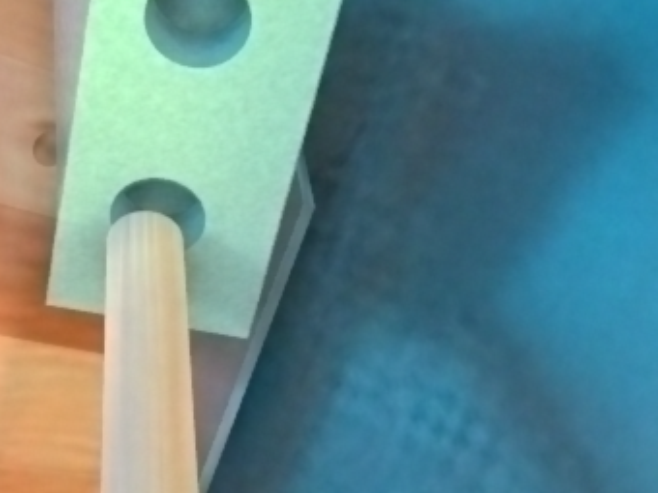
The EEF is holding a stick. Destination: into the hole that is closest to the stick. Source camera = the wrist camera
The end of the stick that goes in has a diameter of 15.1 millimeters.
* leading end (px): (145, 239)
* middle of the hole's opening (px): (157, 218)
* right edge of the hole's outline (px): (205, 224)
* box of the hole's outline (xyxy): [109, 177, 205, 256]
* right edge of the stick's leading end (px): (182, 242)
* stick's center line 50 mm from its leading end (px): (145, 434)
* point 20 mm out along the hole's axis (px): (149, 279)
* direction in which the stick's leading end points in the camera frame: [-0.06, -0.62, 0.78]
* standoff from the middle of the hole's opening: 1.8 mm
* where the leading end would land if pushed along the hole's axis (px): (145, 234)
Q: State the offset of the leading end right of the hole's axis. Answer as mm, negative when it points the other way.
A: -1.9
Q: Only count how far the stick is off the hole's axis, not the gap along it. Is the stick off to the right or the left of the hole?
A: It's off to the left.
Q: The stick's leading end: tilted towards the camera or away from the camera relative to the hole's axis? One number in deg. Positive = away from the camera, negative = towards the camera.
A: -4
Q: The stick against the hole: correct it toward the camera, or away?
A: toward the camera
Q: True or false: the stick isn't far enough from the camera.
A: False
